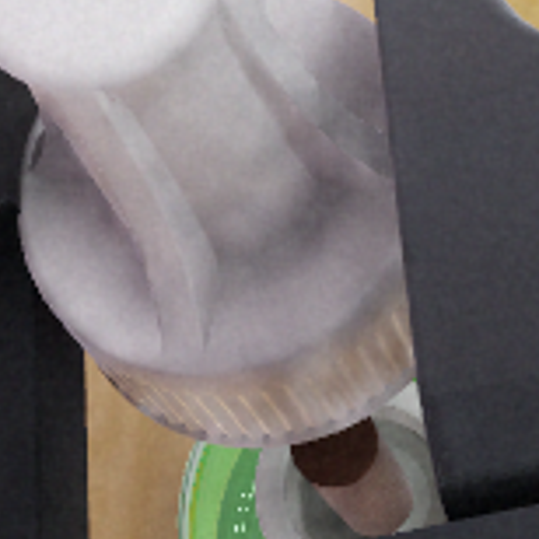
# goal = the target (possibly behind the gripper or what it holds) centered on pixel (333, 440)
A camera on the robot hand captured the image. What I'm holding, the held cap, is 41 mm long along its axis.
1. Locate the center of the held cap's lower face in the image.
(269, 246)
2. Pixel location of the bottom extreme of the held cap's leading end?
(264, 449)
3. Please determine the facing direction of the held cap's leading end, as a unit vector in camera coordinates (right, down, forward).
[0.28, 0.53, 0.80]
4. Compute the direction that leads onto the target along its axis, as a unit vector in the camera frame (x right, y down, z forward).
[0.19, 0.40, 0.90]
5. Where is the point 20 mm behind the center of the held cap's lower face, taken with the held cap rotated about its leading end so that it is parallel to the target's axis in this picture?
(221, 166)
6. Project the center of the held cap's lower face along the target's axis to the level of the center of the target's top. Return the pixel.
(312, 317)
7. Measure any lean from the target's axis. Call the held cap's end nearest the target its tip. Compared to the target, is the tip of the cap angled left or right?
Right.
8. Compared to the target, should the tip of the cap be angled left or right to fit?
Left.
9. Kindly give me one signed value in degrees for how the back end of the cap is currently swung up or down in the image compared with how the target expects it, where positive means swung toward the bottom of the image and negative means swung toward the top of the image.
-9°
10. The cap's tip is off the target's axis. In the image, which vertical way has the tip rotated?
Down
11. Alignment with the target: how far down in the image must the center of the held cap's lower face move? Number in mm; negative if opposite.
10.0
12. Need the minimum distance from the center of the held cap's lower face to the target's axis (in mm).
10.1
